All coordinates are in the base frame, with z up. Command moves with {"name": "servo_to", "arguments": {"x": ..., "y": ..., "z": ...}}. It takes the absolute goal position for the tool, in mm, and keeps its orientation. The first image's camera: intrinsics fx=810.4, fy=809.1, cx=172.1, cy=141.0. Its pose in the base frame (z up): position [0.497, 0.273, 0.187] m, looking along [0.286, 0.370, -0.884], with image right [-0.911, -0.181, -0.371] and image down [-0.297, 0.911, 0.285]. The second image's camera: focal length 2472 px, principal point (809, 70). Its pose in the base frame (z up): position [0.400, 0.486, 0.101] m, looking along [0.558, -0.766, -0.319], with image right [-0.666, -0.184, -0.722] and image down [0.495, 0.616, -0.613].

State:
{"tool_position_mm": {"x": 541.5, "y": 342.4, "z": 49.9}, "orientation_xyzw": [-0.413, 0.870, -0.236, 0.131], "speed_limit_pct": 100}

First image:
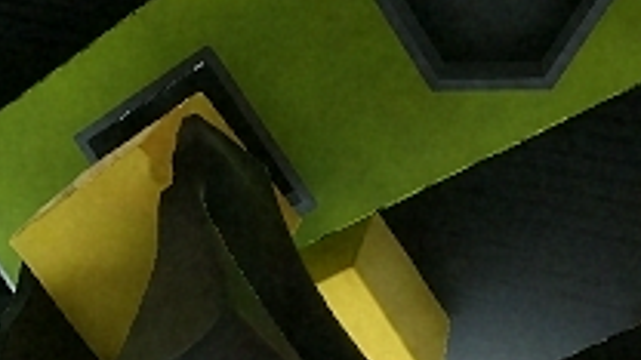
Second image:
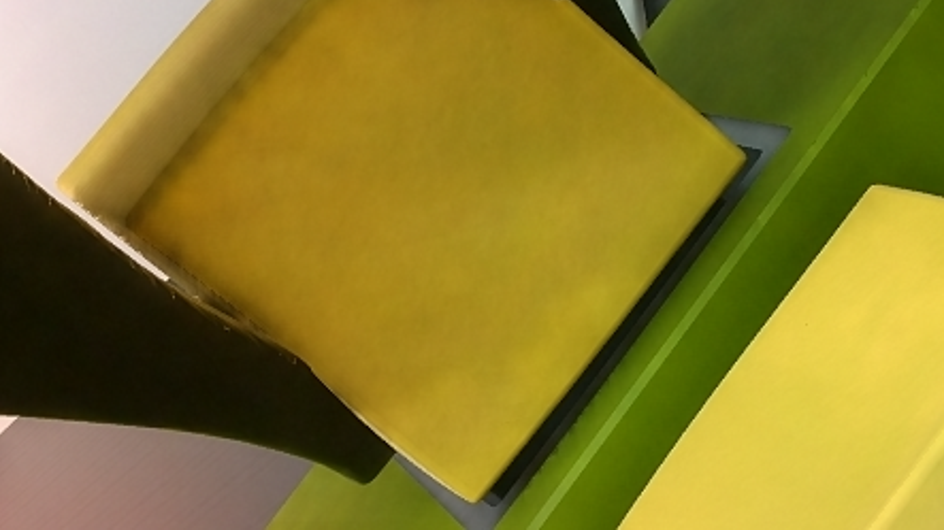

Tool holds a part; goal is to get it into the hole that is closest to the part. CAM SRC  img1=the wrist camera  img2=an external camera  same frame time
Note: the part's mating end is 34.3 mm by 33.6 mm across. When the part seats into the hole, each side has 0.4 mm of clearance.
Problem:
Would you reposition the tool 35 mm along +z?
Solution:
{"name": "servo_to", "arguments": {"x": 541.5, "y": 342.4, "z": 84.9}}
